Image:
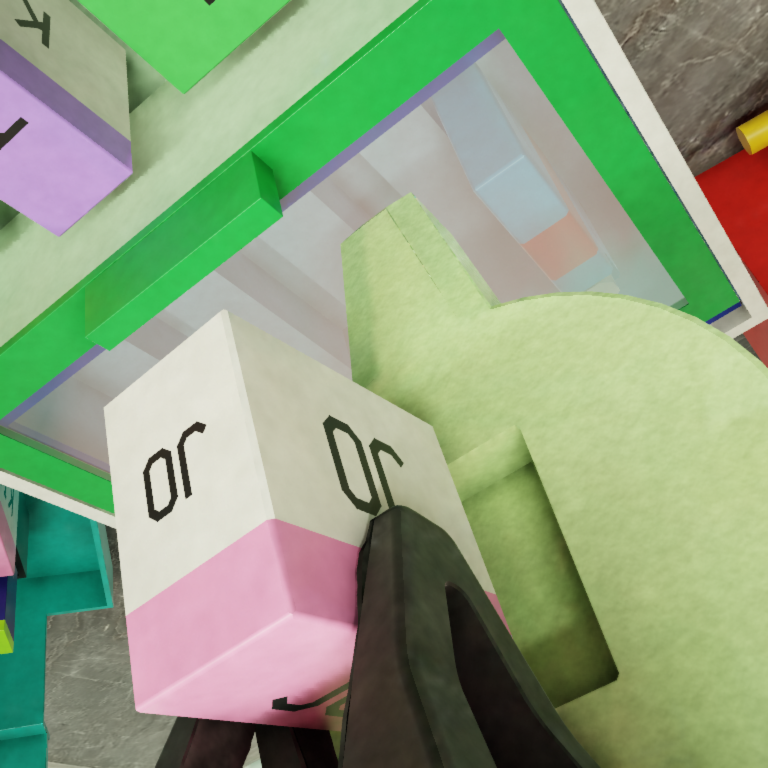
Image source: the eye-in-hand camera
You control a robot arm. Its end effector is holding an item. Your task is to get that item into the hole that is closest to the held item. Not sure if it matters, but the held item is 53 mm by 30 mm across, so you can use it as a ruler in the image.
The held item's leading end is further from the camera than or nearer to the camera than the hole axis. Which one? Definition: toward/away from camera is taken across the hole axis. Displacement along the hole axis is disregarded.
Further

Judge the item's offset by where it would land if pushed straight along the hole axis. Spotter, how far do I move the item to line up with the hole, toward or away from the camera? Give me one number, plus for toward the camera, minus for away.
+13.6 mm

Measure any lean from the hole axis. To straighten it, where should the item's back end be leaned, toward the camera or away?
It should be leaned away from the camera.

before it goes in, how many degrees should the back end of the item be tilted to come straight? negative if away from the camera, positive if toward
-1.7°

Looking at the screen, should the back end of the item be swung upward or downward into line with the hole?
upward

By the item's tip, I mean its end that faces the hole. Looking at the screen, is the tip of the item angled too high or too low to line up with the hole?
Too high

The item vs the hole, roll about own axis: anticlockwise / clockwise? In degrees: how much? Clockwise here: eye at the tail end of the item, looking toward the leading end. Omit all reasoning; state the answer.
0.7 degrees anticlockwise

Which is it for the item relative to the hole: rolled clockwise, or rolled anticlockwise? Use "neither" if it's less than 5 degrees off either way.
neither

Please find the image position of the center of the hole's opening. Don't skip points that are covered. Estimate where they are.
(493, 574)

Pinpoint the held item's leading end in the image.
(414, 572)

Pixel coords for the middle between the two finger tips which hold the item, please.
(330, 588)

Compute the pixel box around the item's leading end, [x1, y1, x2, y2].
[326, 424, 526, 738]

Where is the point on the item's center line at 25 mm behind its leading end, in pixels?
(333, 544)

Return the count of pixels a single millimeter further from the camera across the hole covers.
4.5

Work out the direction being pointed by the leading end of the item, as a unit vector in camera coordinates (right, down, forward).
[0.59, 0.35, 0.73]

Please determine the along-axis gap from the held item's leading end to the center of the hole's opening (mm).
4.4

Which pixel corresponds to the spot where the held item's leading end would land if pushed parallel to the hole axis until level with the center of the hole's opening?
(426, 578)

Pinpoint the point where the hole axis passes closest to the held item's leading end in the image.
(481, 568)

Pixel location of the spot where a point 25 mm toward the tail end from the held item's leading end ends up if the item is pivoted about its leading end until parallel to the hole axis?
(335, 532)
